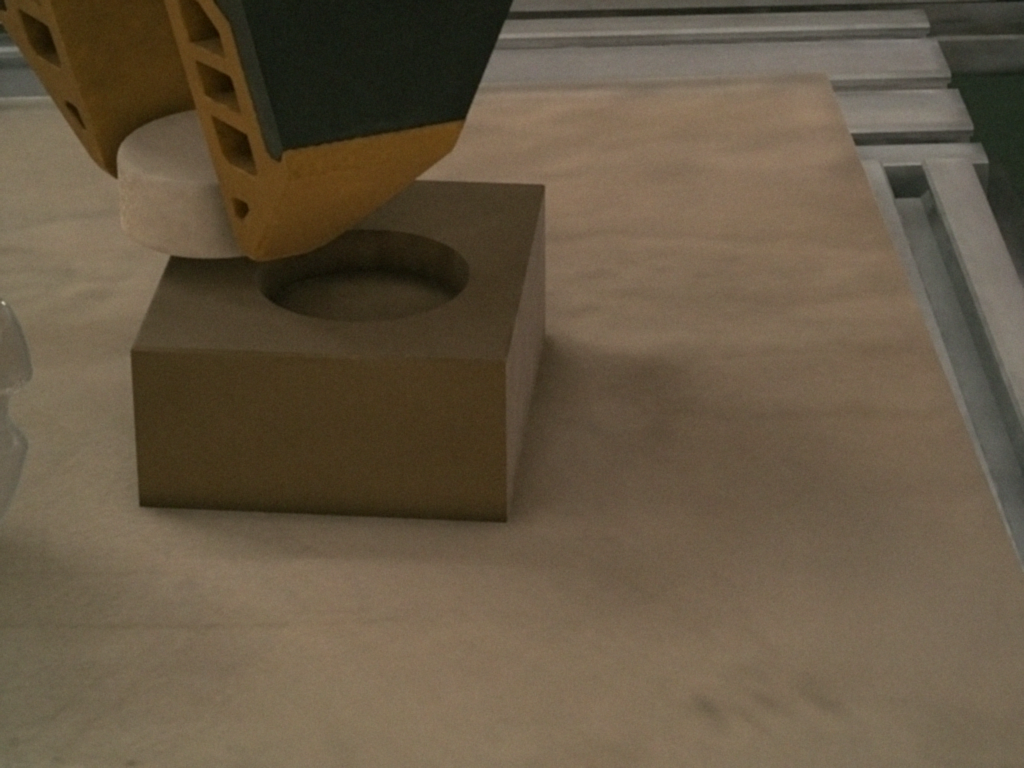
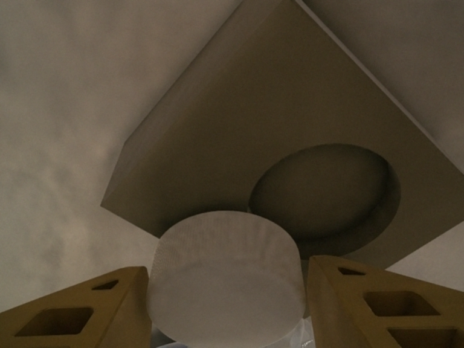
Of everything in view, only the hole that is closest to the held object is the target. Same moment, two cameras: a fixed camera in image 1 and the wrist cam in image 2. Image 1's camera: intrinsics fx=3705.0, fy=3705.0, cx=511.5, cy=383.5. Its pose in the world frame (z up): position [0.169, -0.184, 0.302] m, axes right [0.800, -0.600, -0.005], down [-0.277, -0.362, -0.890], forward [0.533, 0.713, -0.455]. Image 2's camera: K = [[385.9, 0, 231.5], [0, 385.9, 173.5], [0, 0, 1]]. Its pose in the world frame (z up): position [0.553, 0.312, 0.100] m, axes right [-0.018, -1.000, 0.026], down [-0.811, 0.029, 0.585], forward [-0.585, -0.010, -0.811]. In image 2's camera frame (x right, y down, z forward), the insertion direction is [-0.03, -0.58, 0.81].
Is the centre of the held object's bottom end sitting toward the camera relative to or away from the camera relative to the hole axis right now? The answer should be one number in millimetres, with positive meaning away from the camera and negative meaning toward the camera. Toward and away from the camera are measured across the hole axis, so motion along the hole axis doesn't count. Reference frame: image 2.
8
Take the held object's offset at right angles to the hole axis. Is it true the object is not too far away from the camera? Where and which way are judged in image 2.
No
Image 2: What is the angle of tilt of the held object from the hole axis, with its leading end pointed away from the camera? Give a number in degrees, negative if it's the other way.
-1
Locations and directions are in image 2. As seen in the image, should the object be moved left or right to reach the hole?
Right
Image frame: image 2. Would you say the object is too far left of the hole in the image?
Yes
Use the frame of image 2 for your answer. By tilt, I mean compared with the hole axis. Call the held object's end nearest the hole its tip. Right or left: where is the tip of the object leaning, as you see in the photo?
right
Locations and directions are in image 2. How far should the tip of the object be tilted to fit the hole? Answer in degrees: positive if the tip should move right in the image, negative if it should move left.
-2°
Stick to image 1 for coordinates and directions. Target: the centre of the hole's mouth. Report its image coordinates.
[362, 274]
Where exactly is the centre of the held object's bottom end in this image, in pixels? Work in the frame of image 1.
[225, 215]
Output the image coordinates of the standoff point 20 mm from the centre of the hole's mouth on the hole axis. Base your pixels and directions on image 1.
[359, 167]
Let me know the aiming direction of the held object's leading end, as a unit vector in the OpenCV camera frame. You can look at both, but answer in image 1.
[0.04, 0.90, 0.44]
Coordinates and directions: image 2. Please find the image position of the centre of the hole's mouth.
[323, 208]
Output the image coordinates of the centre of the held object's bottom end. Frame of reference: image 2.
[226, 264]
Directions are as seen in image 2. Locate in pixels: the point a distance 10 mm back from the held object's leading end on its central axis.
[226, 298]
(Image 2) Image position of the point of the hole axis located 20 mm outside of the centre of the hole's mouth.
[345, 274]
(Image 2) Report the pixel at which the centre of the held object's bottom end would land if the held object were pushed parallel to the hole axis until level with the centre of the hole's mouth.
[226, 246]
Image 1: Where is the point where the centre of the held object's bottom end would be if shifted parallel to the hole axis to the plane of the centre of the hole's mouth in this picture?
[226, 246]
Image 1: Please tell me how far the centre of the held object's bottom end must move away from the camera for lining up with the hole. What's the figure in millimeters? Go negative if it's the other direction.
-13
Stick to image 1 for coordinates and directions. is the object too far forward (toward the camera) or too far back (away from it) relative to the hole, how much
too far back, 13 mm
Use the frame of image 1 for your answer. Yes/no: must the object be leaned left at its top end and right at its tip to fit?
no
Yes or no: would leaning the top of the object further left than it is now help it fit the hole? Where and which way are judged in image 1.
no
